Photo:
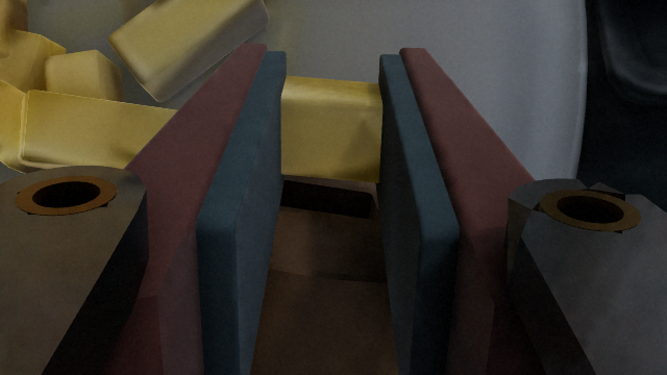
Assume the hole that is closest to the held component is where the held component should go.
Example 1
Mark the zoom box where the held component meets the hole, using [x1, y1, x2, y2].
[230, 0, 510, 280]
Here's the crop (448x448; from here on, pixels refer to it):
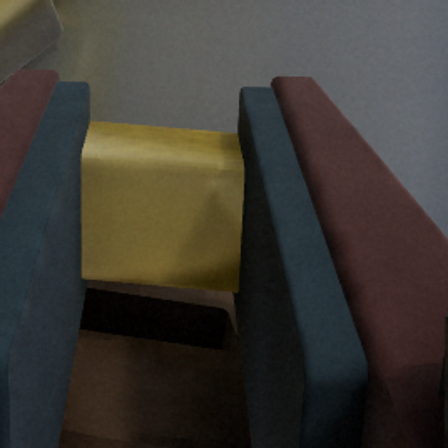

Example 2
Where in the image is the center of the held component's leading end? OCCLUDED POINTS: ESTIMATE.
[148, 262]

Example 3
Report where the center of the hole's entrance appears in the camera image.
[134, 314]

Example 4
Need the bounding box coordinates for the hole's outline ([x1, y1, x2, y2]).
[28, 280, 242, 353]

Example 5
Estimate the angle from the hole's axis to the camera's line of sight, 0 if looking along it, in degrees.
73°

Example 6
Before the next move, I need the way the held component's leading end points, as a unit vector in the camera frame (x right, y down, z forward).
[-0.07, 0.92, 0.39]

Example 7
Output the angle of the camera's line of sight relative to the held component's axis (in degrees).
69°

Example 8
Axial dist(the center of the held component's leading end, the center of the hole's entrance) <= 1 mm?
No

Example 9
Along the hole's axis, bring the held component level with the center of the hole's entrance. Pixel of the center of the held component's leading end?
[135, 338]

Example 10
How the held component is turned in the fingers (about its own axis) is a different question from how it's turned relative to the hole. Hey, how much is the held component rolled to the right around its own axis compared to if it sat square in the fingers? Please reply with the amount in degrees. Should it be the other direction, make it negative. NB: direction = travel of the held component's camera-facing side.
-4

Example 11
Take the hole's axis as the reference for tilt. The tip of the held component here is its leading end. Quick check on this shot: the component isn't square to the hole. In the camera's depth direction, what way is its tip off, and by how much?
Away from the camera, 7°

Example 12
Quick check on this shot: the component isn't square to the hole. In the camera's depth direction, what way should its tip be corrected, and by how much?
Toward the camera, 7°

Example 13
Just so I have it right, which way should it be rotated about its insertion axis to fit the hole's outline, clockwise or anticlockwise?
Anticlockwise

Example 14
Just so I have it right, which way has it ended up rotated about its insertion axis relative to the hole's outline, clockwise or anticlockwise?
Clockwise

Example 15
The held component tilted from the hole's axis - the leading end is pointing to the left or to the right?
Right

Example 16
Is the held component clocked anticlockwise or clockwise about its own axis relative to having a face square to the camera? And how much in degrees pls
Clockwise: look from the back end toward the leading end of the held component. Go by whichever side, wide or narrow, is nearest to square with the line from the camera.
Clockwise, 4°

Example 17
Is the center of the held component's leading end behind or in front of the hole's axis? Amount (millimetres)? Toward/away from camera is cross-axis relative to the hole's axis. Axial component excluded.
In front, 7.6 mm

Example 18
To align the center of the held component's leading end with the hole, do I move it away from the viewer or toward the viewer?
Away
